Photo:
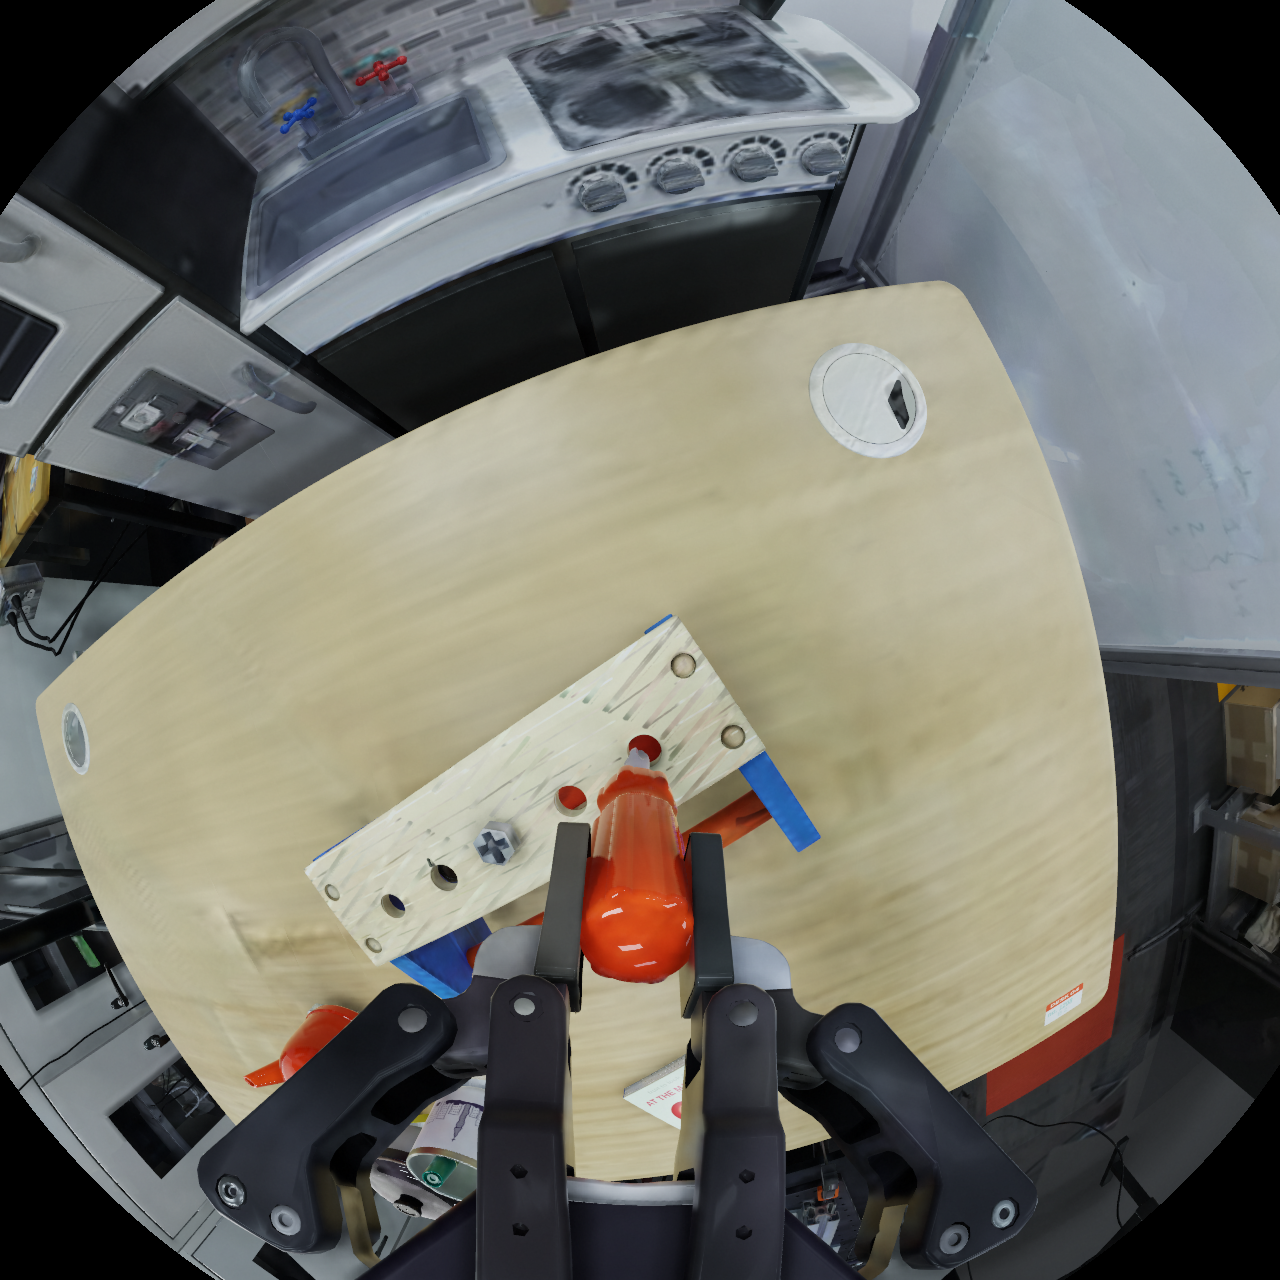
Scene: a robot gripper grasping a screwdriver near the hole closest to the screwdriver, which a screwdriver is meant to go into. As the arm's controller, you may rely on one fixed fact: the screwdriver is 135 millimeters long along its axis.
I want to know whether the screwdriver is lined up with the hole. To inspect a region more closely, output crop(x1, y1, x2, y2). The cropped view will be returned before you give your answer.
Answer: crop(580, 700, 680, 800)
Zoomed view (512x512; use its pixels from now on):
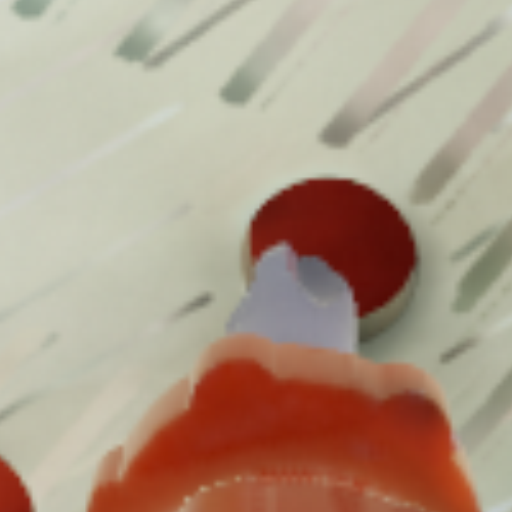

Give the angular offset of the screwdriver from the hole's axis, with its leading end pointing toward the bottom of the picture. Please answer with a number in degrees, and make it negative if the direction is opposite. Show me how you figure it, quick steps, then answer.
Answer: Leading end at (290, 271)
50 mm back along its center line: (294, 483)
If it were straight, that would be at (240, 449)
The difference has a component of 34.1 px toward the bottom of the picture
At about 14.41 px/mm, that's 34.1 / 14.41 = 2.4 mm
Its rear end leans asin(2.4 / 50) = 3° that way, so its leading end points toward the top of the picture
Final answer: -3

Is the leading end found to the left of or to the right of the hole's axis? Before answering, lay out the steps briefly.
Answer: Leading end at (290, 271), hole at (328, 263)
Gap along the axis ≈ 1.7 mm
Pushed straight in, it lands at (291, 266)
Its miss has a component of 37.4 px to the left
Scale that way ≈ 11.94 px/mm
Offset = 37.4 / 11.94 = 3.1 mm
Final answer: left

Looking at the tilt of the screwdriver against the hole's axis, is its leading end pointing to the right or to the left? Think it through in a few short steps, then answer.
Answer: Leading end at (290, 271)
50 mm back along its center line: (294, 483)
If it were straight, that would be at (240, 449)
The difference has a component of 54.1 px to the right
At about 15.3 px/mm, that's 54.1 / 15.3 = 3.5 mm
Its rear end leans asin(3.5 / 50) = 4° that way, so its leading end points to the left
Final answer: left

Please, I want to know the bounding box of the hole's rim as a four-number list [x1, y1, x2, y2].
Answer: [241, 178, 416, 346]

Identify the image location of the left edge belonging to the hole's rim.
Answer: (240, 262)

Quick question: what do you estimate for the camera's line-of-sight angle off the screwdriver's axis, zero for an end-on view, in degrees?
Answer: 16

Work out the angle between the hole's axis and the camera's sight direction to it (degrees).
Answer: 14

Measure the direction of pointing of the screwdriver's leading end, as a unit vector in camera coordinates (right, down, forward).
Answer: [-0.01, -0.07, 1.00]
